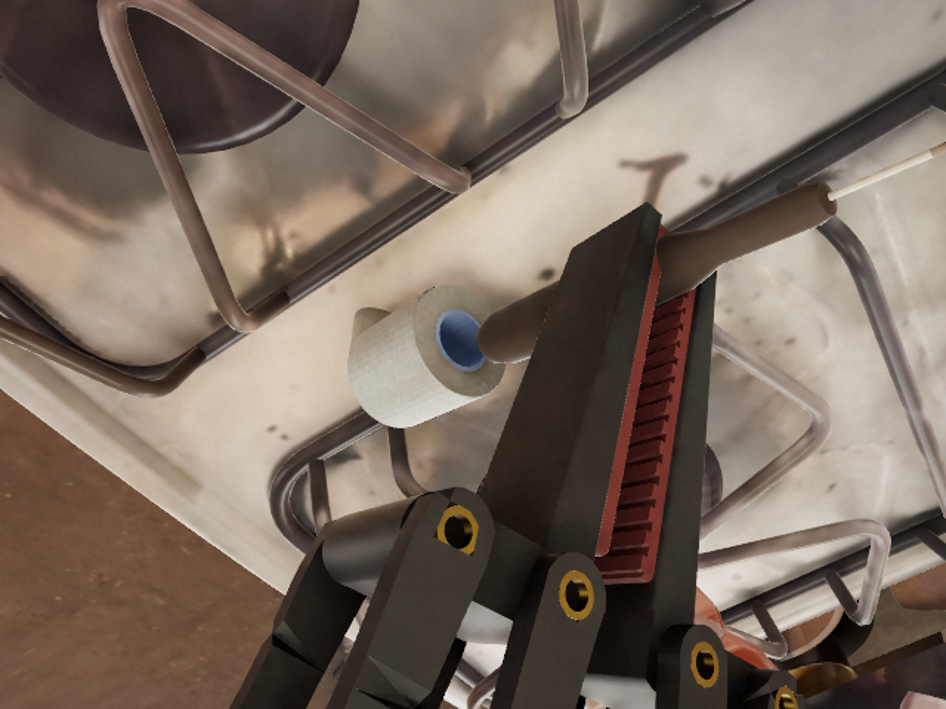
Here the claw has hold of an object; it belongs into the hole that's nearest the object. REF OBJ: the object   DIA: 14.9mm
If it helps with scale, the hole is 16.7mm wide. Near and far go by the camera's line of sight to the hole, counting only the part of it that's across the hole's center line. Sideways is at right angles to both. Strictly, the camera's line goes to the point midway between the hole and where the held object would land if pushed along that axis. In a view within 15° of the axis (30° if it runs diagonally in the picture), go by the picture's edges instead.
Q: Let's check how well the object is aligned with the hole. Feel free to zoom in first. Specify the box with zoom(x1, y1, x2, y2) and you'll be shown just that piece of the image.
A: zoom(410, 270, 570, 430)
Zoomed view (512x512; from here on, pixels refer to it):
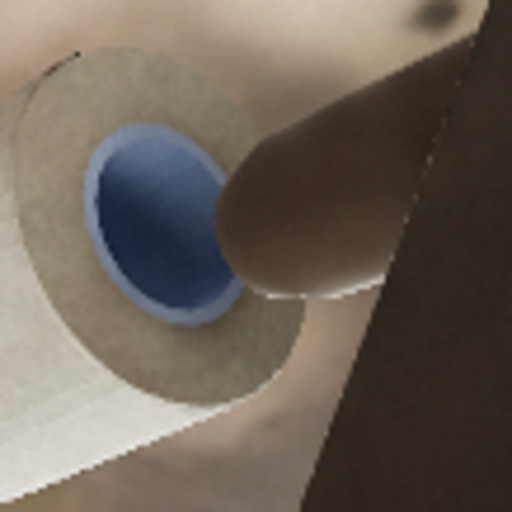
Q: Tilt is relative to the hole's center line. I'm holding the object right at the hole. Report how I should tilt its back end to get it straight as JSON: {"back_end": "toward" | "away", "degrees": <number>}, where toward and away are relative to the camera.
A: {"back_end": "away", "degrees": 8.0}
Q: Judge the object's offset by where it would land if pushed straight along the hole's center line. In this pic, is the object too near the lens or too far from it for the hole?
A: Too near
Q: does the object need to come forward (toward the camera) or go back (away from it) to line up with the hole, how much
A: back, 2.7 mm
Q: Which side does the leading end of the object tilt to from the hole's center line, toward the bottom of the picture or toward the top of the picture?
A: Up
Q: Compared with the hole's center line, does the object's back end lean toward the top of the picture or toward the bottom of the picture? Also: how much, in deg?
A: 1.8° down
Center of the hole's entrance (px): (168, 222)
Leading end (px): (264, 233)
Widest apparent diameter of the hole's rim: 184 px
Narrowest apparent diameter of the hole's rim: 129 px
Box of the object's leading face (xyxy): [205, 164, 320, 301]
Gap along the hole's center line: 12.6 mm
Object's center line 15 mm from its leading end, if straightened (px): (383, 172)
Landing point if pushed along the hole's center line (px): (173, 278)
